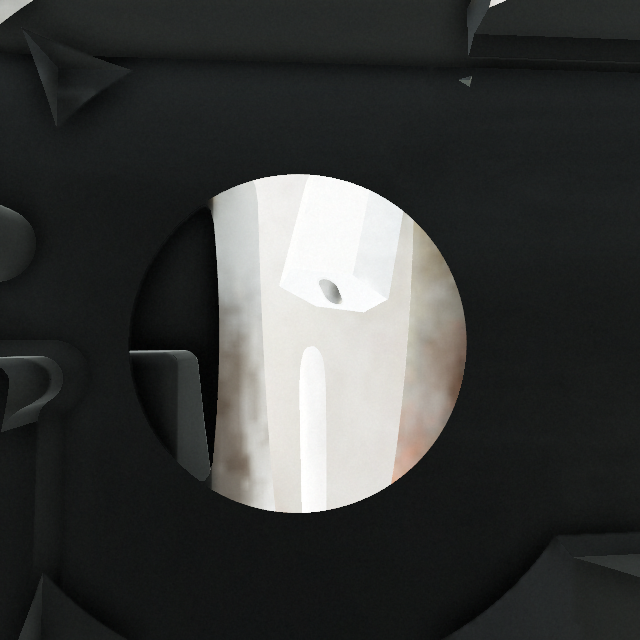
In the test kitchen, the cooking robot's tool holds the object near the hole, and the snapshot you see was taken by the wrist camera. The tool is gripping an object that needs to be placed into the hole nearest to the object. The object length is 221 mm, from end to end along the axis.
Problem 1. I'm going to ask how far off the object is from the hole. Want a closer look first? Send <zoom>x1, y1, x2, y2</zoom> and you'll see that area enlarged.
<zoom>140, 240, 530, 630</zoom>
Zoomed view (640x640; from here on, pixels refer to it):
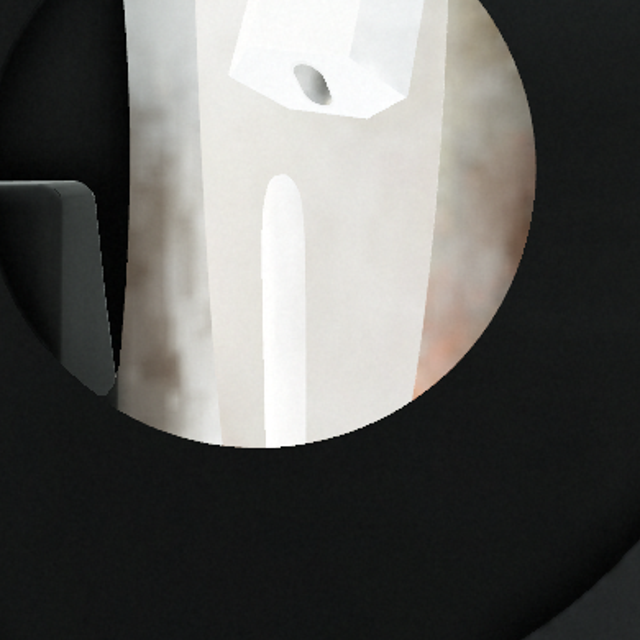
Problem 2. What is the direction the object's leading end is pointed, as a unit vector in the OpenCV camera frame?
[-0.02, -0.96, 0.27]
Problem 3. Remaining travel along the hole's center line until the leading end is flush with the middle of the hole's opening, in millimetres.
19 mm
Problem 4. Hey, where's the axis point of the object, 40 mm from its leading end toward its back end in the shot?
(286, 397)
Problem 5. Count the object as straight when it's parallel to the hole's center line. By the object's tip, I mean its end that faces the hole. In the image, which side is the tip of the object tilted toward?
Left
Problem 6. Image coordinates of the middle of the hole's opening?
(314, 86)
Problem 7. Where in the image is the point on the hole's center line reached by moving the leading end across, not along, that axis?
(294, 177)
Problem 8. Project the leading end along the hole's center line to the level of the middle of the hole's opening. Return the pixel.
(304, 84)
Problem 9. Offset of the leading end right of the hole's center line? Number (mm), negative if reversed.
-2
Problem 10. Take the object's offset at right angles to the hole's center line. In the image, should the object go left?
No
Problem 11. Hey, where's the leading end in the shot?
(284, 175)
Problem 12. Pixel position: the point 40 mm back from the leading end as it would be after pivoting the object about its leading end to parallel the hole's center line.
(236, 392)
